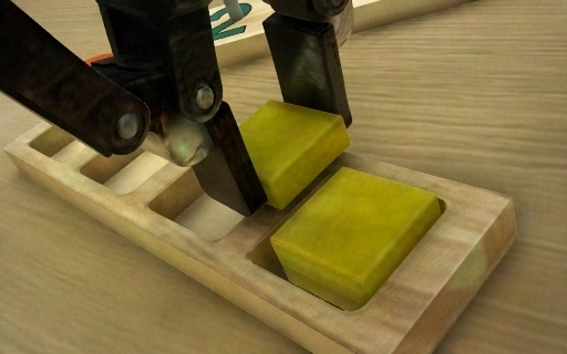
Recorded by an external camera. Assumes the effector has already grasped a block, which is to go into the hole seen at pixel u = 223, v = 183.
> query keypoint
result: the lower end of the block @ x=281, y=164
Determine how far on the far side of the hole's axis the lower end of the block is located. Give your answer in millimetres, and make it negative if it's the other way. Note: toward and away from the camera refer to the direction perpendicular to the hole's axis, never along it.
-8.6
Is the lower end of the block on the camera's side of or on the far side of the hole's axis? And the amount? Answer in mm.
8.6 mm to the camera's side
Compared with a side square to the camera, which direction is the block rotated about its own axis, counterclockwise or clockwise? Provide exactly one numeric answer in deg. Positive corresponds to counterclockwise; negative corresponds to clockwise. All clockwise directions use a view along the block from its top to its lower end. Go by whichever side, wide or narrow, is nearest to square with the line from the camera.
32
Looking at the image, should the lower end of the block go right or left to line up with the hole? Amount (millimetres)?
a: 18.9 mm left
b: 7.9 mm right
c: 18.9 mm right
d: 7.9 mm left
a
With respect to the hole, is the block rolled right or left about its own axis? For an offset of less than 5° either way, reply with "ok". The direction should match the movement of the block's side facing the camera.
ok
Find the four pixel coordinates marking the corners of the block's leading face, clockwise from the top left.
x=213, y=183, x=281, y=124, x=353, y=144, x=282, y=212
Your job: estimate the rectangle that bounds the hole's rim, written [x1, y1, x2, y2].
[143, 135, 306, 243]
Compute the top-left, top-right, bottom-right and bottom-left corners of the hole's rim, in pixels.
x=143, y=206, x=229, y=135, x=306, y=158, x=215, y=243
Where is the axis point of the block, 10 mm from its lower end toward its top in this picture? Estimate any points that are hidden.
x=270, y=138
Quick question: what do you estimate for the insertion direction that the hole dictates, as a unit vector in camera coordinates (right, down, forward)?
[0.32, 0.75, 0.57]
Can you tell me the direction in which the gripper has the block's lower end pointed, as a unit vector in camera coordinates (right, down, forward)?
[0.32, 0.75, 0.58]
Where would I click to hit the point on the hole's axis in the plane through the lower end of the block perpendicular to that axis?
x=219, y=176
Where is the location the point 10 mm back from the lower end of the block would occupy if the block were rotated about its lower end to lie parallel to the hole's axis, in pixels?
x=270, y=137
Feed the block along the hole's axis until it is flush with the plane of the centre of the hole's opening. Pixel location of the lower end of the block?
x=284, y=171
